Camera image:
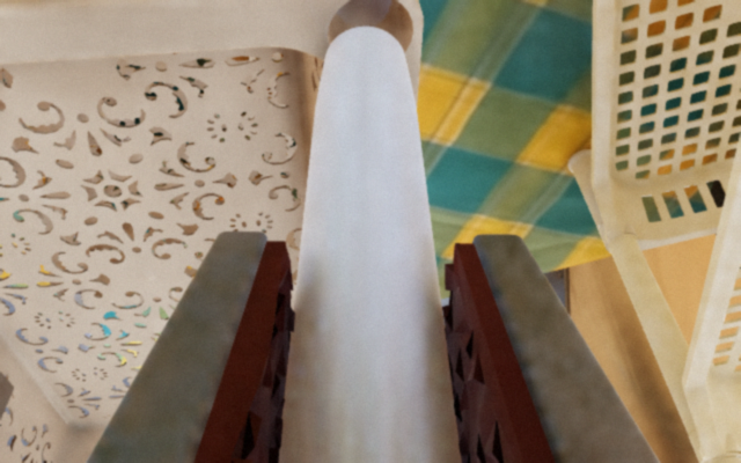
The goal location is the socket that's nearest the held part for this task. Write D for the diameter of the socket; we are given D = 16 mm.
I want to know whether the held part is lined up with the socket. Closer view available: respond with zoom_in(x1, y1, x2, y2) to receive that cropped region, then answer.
zoom_in(160, 0, 520, 360)
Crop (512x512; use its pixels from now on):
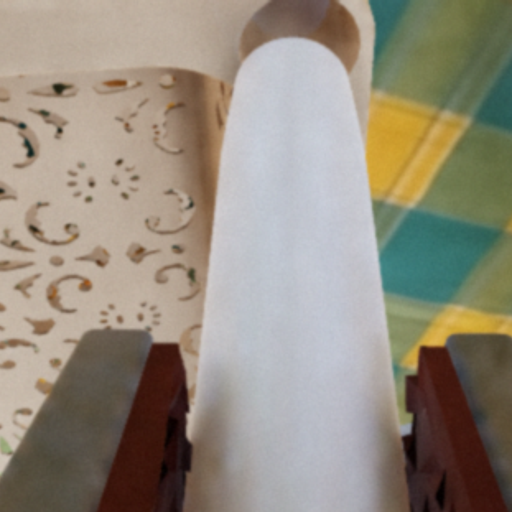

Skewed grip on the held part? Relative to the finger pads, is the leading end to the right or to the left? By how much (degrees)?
0°

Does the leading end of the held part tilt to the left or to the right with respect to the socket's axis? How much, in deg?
Right, 5°

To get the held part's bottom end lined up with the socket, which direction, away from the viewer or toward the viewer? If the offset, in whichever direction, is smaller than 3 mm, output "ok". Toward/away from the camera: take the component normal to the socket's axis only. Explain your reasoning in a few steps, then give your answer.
Leading end at (292, 90), socket at (299, 48)
Gap along the axis ≈ 6.1 mm
Pushed straight in, it lands at (287, 64)
Its miss has a component of 12.4 px away from the viewer
Scale that way ≈ 6.41 px/mm
Offset = 12.4 / 6.41 = 1.9 mm
Answer: ok

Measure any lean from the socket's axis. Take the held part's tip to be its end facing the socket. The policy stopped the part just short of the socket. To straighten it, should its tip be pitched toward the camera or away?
Its tip should be pitched toward the camera.

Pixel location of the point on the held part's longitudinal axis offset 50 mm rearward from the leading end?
(294, 352)

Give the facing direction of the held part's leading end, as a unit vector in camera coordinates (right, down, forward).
[-0.01, -0.67, 0.74]

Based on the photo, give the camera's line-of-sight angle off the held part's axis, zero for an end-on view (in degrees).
28°

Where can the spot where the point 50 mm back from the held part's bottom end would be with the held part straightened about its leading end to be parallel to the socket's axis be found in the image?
(351, 397)
